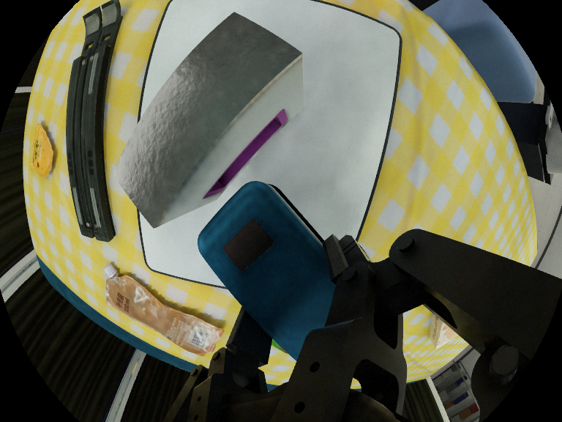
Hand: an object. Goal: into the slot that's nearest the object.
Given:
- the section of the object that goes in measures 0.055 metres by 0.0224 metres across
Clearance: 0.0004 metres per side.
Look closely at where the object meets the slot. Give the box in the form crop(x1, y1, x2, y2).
crop(70, 60, 380, 370)
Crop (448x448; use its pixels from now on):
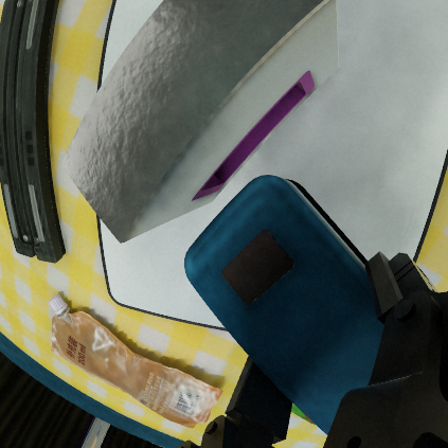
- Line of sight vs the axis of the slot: 77°
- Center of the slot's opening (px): (254, 138)
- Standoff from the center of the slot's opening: 15 mm
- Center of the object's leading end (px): (229, 214)
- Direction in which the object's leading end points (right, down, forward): [-0.65, -0.75, 0.14]
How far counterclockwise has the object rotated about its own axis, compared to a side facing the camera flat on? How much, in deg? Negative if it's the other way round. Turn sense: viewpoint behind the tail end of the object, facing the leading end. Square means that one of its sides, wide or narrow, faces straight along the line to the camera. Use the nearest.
25
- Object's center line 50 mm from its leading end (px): (313, 316)
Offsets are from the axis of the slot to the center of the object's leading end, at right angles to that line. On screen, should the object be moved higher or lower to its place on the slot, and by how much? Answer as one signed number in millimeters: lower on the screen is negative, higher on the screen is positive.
+28 mm
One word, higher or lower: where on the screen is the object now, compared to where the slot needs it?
lower
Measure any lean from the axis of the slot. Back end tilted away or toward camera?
toward
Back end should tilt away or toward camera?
away
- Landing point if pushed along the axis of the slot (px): (203, 188)
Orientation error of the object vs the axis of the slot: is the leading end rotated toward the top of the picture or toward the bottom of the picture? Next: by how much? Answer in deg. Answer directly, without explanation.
Up, 5°
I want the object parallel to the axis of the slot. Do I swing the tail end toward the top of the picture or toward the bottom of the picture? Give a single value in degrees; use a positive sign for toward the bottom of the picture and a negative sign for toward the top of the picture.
-5
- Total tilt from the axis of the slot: 13°
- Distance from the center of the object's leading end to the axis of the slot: 28 mm
